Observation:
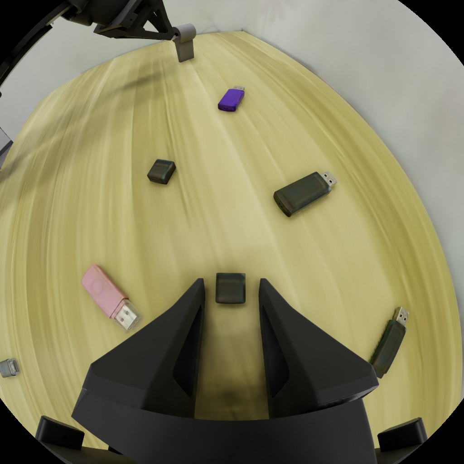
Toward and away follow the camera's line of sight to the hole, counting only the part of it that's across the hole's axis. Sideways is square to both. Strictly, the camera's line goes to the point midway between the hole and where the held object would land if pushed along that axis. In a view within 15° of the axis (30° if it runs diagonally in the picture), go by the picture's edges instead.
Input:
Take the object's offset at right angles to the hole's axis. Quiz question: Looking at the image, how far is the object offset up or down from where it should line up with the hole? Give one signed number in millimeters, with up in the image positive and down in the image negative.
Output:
-3 mm
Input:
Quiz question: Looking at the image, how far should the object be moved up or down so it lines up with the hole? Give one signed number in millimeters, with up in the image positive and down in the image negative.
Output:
+3 mm
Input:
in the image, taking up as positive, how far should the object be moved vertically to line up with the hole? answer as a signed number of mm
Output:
+3 mm
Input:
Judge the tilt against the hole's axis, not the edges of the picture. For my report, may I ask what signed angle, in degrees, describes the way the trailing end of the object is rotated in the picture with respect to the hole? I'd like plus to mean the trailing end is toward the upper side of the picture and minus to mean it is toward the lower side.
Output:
+14°
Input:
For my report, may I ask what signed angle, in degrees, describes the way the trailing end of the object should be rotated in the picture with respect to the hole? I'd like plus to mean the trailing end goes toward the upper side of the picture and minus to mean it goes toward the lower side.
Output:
-14°
